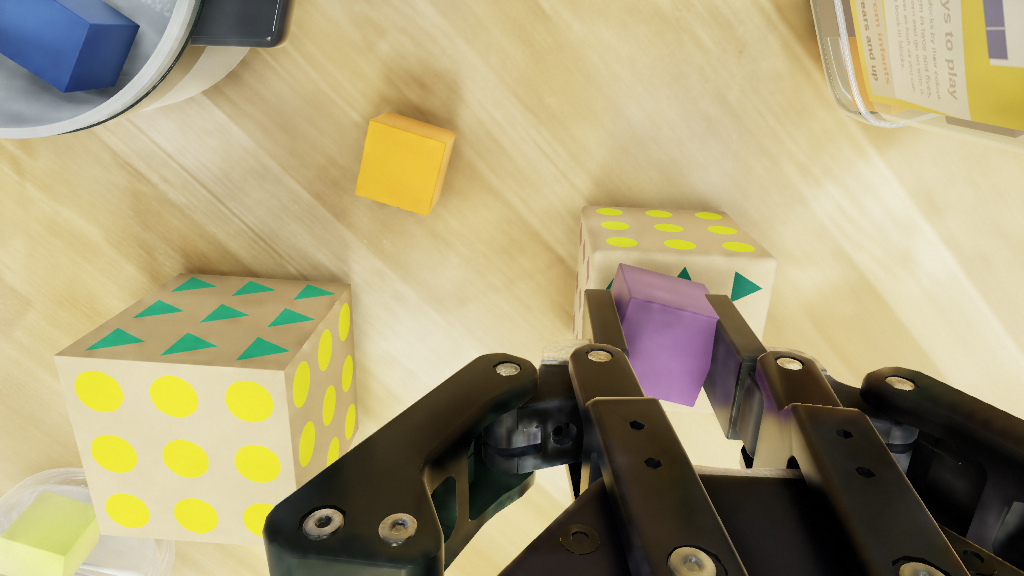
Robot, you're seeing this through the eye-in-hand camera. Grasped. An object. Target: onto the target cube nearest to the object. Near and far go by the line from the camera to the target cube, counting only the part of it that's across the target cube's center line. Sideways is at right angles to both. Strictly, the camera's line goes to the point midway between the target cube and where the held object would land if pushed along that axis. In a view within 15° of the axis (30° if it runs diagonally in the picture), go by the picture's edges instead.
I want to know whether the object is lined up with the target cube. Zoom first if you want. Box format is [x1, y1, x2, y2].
[400, 0, 900, 500]
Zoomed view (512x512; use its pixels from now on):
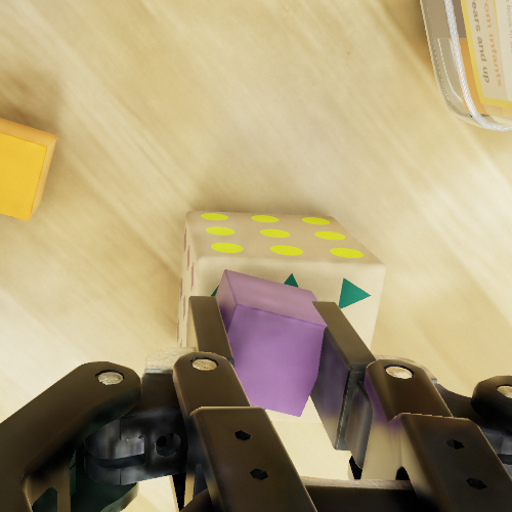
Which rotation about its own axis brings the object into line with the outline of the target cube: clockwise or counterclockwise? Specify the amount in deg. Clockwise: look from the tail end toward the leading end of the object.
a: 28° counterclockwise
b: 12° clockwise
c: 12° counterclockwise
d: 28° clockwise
c
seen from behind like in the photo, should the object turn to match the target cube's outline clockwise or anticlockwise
anticlockwise
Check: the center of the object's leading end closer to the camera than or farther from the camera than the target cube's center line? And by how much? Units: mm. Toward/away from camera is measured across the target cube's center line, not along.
14.9 mm closer
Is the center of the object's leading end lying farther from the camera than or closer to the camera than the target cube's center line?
Closer
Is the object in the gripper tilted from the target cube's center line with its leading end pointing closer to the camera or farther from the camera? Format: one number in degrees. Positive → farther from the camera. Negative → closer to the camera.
1
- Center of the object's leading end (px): (253, 320)
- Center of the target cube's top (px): (281, 346)
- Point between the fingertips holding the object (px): (258, 331)
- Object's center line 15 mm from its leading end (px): (262, 344)
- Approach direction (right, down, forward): [0.04, -0.38, 0.93]
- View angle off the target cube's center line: 29°
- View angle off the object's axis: 26°
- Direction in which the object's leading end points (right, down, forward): [0.05, -0.37, 0.93]
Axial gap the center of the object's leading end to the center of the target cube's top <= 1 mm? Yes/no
No
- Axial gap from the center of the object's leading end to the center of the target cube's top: 7.2 mm
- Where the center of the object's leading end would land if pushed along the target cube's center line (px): (249, 310)
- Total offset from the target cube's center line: 15.5 mm
